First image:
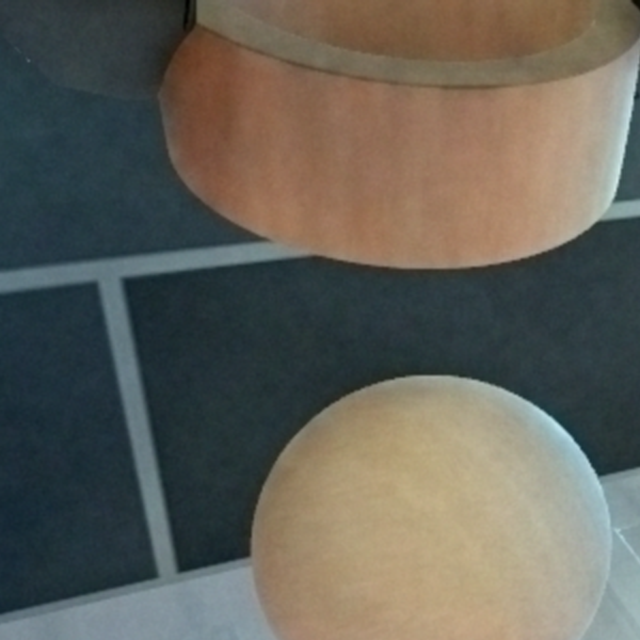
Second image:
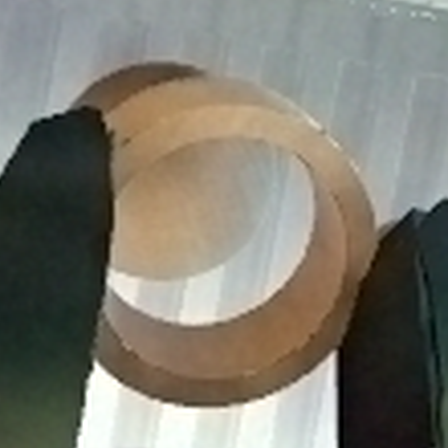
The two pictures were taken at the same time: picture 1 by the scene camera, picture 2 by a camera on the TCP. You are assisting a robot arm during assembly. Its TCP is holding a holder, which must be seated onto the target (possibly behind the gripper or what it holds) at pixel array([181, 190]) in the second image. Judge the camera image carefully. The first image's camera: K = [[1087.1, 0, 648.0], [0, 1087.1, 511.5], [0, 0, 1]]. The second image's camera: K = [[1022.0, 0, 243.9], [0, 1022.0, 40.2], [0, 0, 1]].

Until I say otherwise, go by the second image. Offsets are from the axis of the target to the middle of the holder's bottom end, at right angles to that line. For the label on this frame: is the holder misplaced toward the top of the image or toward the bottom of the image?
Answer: Top
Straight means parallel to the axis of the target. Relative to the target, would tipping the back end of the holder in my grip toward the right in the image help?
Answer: Yes
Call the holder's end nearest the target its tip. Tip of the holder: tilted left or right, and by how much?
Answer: Right by 2°
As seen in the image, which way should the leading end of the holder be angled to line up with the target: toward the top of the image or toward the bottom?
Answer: bottom
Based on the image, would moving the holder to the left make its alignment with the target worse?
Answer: Yes
